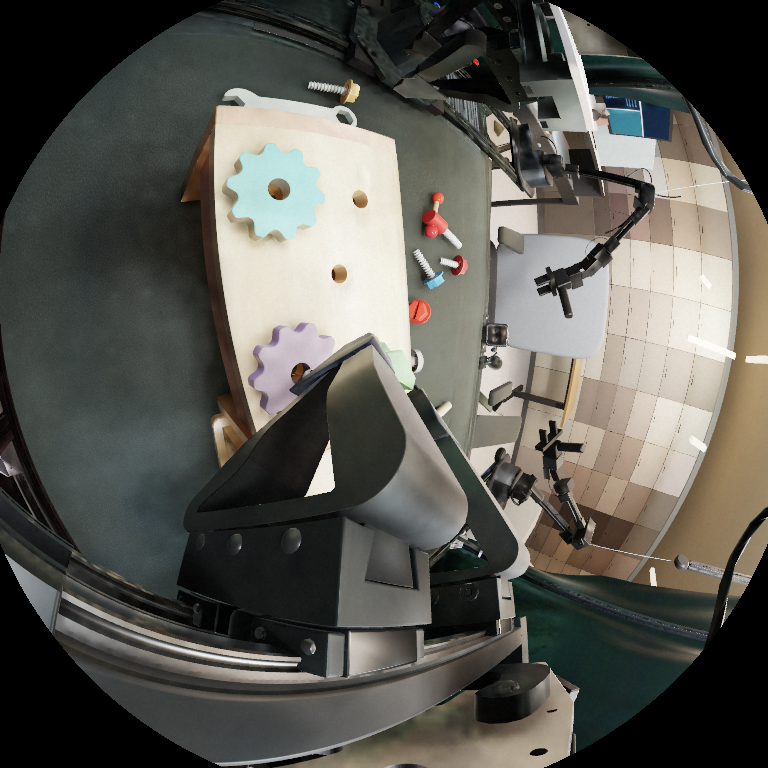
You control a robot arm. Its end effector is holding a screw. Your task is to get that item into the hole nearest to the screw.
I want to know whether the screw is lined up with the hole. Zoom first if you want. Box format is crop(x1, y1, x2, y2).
crop(260, 320, 360, 420)
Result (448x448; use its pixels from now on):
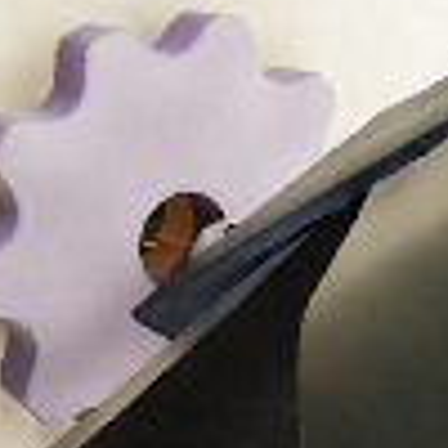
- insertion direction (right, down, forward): [-0.70, -0.22, 0.67]
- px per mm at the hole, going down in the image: 8.7
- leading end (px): (222, 266)
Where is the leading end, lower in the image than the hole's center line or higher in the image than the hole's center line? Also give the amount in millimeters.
lower, 0.8 mm
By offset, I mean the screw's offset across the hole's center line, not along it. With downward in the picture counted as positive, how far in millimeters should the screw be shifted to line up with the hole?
-0.8 mm
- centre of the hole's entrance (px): (185, 243)
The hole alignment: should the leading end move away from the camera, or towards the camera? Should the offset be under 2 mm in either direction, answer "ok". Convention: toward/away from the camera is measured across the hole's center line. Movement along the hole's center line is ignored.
towards
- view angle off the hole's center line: 31.5°
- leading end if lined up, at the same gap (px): (193, 246)
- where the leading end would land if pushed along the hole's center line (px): (214, 262)
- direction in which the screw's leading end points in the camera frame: [-0.72, -0.03, 0.69]
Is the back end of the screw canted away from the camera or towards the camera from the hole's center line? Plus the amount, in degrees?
towards, 3.6°
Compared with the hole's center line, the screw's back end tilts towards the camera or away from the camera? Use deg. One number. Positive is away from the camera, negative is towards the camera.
-3.6
